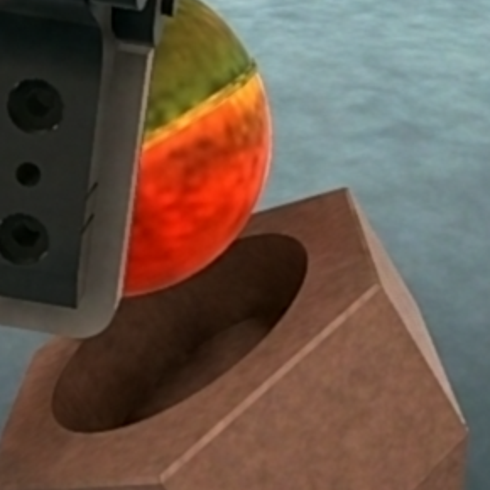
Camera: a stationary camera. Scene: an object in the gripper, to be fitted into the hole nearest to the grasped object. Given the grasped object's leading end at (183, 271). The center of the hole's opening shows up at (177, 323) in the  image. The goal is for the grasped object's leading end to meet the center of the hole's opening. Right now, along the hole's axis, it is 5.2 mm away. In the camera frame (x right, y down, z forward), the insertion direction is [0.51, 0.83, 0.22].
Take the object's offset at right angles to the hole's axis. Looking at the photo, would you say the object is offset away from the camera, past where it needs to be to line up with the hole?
Yes
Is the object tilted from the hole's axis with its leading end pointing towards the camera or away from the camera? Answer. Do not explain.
Towards
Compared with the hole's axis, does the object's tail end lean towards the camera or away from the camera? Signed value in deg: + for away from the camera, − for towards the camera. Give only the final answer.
+3
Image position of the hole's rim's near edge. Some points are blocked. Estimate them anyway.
(212, 382)
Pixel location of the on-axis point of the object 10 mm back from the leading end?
(154, 216)
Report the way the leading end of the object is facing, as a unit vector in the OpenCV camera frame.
[0.44, 0.88, 0.15]
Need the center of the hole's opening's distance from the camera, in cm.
14.6 cm
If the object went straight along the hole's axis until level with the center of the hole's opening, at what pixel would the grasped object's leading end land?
(200, 297)
